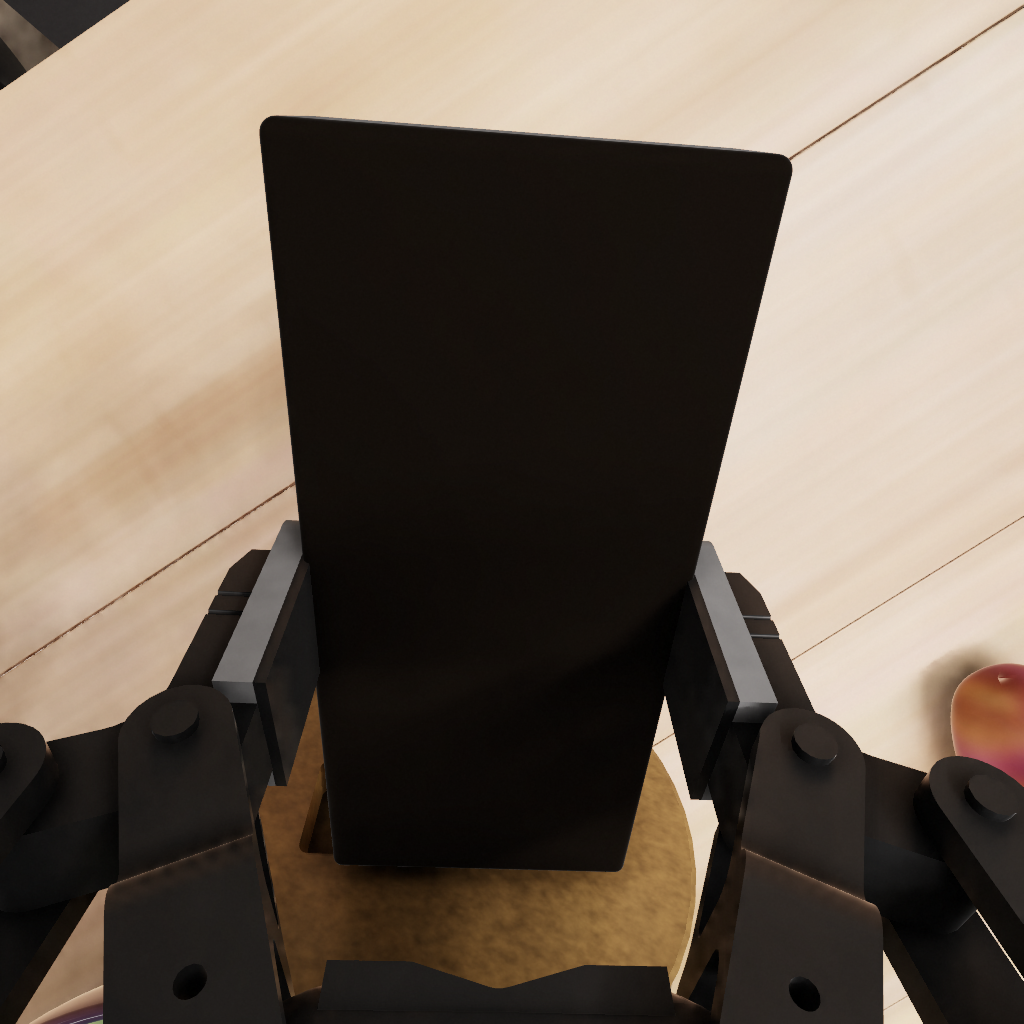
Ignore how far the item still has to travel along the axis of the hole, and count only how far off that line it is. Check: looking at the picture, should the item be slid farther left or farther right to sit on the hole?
Farther left
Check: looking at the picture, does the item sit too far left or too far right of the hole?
Too far right
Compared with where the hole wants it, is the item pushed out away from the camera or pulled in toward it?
Pulled in
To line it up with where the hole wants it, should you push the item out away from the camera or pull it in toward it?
Push out
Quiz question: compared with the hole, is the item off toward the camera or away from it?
Toward it
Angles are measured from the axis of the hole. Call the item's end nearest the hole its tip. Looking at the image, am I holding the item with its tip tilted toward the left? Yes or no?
No
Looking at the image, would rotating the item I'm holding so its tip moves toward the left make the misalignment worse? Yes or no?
No
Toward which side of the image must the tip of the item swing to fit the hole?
Left
